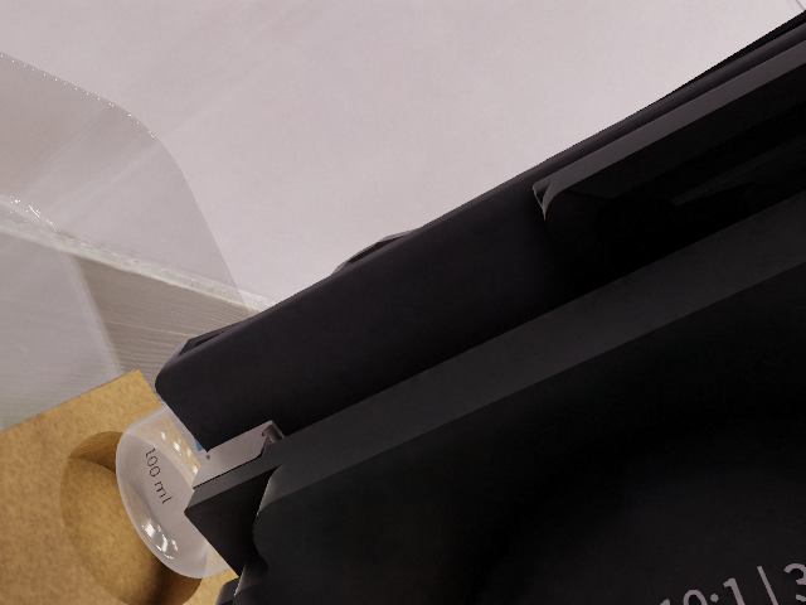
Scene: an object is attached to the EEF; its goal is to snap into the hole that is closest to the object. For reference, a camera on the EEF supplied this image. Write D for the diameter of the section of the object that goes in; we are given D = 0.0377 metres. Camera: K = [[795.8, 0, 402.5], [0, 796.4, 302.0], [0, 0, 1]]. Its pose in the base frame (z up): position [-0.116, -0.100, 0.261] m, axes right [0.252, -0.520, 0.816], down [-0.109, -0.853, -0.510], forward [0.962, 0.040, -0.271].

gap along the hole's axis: 0.99 cm
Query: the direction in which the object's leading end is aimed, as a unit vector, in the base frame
[-0.14, 0.04, -0.99]
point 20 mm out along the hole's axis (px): [206, 477]
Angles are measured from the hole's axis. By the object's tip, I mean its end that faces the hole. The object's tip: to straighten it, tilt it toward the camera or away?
Away, by 8.2°.
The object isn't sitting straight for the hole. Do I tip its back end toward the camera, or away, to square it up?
Toward
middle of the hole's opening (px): [140, 517]
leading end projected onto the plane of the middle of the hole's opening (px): [135, 520]
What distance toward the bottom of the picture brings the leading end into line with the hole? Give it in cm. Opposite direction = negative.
0.00
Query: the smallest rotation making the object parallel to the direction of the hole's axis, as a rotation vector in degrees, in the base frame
[-2, -8, 0]
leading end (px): [167, 500]
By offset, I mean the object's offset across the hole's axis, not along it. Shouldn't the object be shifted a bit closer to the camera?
No
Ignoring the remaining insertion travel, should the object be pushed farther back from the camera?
Yes.
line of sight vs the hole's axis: 51.4°
